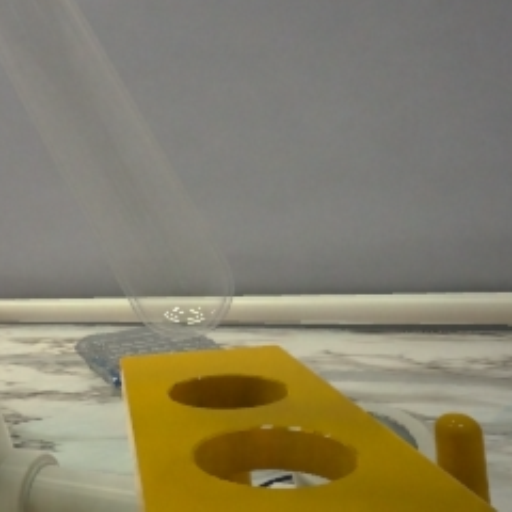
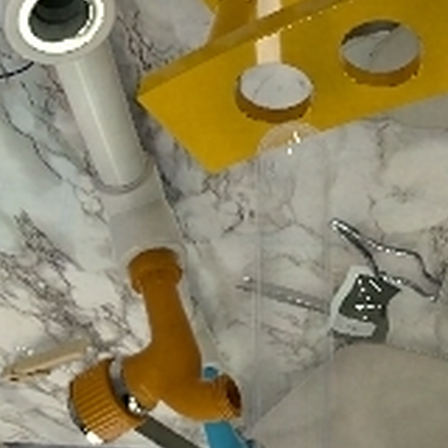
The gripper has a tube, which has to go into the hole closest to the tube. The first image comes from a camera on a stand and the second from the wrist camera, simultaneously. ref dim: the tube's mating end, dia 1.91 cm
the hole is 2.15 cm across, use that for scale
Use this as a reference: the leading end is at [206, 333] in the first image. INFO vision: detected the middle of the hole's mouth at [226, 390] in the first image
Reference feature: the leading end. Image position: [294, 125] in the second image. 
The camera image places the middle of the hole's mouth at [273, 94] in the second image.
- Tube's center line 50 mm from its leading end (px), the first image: [79, 106]
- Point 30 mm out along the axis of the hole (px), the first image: [211, 234]
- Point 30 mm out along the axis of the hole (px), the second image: [265, 170]
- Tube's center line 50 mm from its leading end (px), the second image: [292, 311]
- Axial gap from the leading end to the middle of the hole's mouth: 12.3 mm
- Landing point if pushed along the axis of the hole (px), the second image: [296, 96]
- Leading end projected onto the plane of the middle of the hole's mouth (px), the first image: [212, 399]
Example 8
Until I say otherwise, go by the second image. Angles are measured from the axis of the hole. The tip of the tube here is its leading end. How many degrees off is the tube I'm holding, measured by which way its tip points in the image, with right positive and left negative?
-3.4°
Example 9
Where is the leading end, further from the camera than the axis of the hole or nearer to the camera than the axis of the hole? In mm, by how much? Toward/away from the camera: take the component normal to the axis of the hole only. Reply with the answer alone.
Further, 0.2 mm
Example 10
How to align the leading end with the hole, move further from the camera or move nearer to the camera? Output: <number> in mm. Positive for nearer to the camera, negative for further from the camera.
0.2
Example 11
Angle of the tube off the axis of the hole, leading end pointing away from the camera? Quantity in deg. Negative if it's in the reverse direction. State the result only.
-25.1
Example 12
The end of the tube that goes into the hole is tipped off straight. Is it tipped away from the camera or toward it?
toward
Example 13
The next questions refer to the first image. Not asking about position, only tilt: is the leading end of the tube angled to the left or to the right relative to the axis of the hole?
Right
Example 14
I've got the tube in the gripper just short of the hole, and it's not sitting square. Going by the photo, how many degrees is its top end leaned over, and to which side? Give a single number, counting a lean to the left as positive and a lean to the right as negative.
24.3°
